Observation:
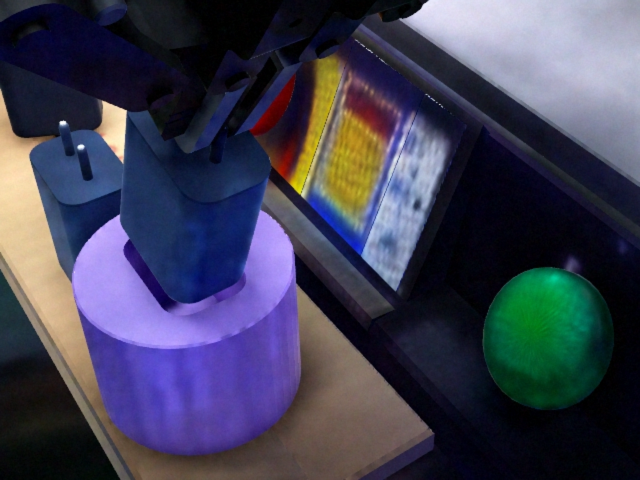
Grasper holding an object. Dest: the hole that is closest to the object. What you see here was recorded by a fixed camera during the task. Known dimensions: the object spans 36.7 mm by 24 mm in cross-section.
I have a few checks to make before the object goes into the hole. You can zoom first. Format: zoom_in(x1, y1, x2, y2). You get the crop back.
zoom_in(30, 30, 360, 360)
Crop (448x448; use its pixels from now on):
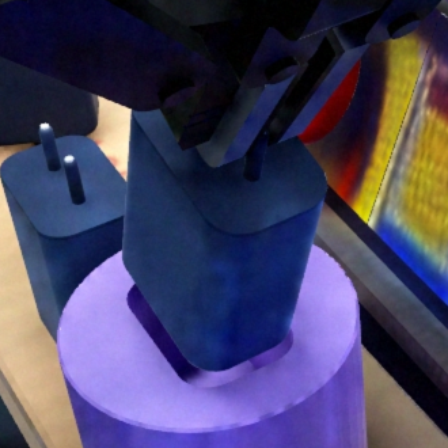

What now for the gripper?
Tilt the object's rear end 10° left and 16° to the far side, pivoting on its lower end. Turn it 4° clockwise, as seen from its rear end. Then push it straight in.

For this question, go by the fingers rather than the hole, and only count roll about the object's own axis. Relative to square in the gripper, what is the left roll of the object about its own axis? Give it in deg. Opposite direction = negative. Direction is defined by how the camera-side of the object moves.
0
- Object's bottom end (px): (205, 291)
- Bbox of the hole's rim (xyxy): [126, 254, 293, 387]
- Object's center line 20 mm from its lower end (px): (214, 235)
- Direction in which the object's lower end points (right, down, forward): [-0.20, 0.55, 0.81]
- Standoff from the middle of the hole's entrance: 7.4 mm
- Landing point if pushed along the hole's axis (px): (209, 318)
